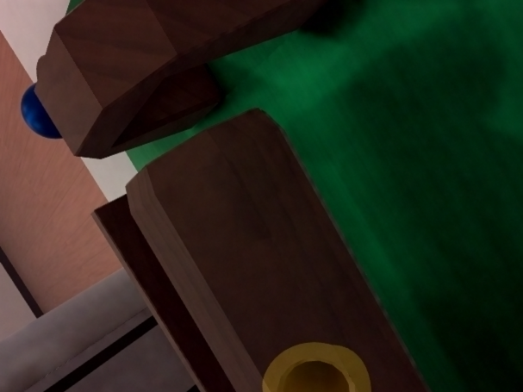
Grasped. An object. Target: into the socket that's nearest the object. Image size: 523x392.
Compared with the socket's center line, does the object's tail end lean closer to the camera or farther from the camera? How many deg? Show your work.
If it were straight, the object would be seen about 84° from end-on
It's seen about 83° from end-on
Its tail end leans 84 - 83 = 1° closer to the camera, so its leading end points farther from the camera
Answer: 1° closer
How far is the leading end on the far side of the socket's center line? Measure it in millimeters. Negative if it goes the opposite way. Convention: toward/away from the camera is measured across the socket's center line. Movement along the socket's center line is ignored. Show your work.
Leading end at x=197, y=146, socket at x=200, y=88
Gap along the axis ≈ 8.9 mm
Pushed straight in, it lands at x=165, y=92
Its miss has a component of 13.6 px closer to the camera
Scale that way ≈ 1.46 px/mm
Offset = 13.6 / 1.46 = 9.3 mm
Answer: -9.3
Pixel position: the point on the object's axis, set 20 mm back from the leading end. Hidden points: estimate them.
x=265, y=263
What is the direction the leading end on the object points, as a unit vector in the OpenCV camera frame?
[-0.49, -0.87, -0.06]
